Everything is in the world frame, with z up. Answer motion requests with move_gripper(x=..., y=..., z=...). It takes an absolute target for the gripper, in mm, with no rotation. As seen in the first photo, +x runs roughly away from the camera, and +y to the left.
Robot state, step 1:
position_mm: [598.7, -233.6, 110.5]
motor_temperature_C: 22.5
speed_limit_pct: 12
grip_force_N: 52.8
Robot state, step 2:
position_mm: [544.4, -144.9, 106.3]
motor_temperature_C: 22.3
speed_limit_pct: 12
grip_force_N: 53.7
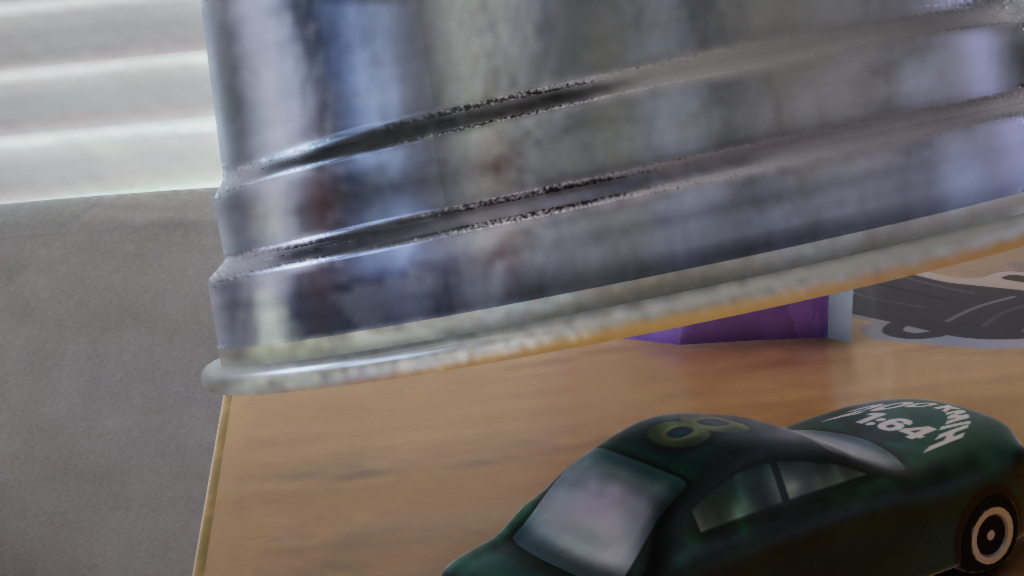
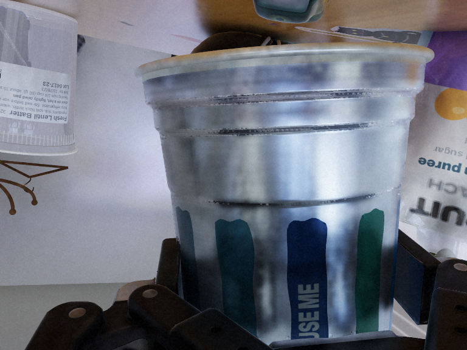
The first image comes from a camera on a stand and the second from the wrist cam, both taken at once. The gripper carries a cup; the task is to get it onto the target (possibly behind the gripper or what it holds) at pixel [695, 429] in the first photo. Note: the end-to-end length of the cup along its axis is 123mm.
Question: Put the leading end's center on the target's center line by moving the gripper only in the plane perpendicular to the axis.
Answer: move_gripper(x=543.4, y=-147.8, z=106.3)

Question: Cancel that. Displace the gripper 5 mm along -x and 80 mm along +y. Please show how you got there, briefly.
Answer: Now at [544.4, -144.9, 106.3]
Move by [-5.0, 80.0, 0.0]
x: 544.4 - 5.0 = 539.4
y: -144.9 + 80.0 = -64.9
z: 106.3 + 0.0 = 106.3
Answer: move_gripper(x=539.4, y=-64.9, z=106.3)

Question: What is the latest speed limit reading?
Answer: 12%
